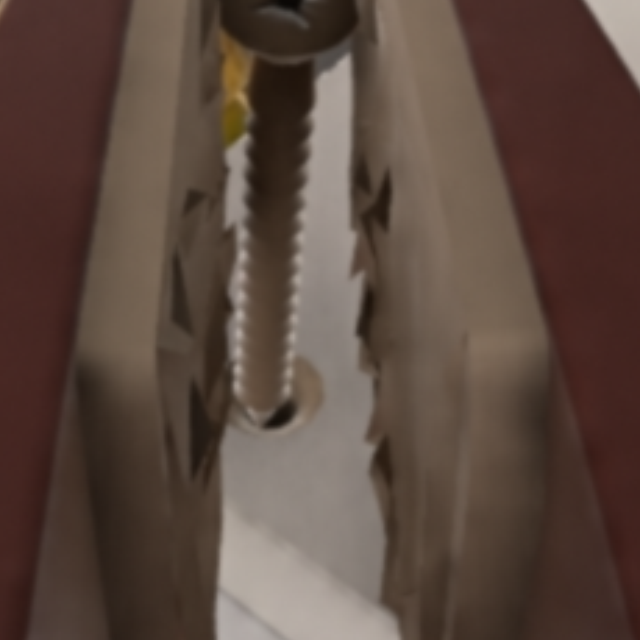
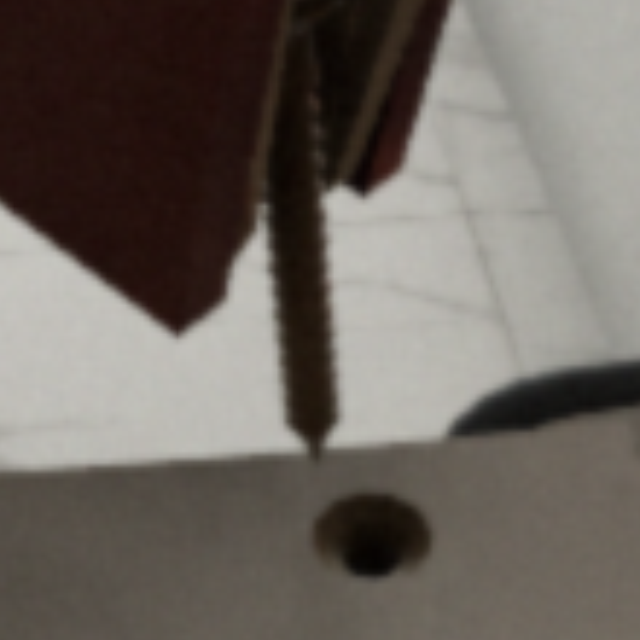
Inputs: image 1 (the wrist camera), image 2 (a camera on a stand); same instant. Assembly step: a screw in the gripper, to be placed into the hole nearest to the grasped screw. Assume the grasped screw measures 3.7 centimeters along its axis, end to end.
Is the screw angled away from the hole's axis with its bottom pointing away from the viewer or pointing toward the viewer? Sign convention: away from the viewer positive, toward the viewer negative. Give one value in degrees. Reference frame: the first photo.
1
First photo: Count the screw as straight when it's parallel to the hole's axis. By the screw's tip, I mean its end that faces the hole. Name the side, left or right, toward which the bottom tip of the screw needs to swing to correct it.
right
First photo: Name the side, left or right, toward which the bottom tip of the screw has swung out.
left
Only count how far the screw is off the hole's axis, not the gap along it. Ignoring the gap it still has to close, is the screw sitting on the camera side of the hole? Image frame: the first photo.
Yes
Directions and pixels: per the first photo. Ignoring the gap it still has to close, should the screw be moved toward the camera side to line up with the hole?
No
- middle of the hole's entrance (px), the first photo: [269, 392]
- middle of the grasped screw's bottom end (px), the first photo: [259, 430]
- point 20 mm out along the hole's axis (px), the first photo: [255, 196]
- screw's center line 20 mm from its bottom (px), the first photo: [272, 231]
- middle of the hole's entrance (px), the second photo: [372, 536]
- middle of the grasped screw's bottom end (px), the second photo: [316, 464]
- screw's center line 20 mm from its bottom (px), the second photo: [296, 231]
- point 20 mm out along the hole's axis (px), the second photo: [382, 299]
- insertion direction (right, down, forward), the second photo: [-0.02, 0.79, 0.61]
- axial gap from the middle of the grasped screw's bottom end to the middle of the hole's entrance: 2.8 mm
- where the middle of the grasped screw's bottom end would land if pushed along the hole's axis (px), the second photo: [316, 493]
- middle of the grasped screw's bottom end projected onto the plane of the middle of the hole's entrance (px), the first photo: [261, 453]
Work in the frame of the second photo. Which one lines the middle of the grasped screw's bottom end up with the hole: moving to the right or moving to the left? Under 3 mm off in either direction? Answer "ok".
right
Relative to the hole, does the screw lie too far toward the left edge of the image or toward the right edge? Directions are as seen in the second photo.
It lies too far toward the left edge.
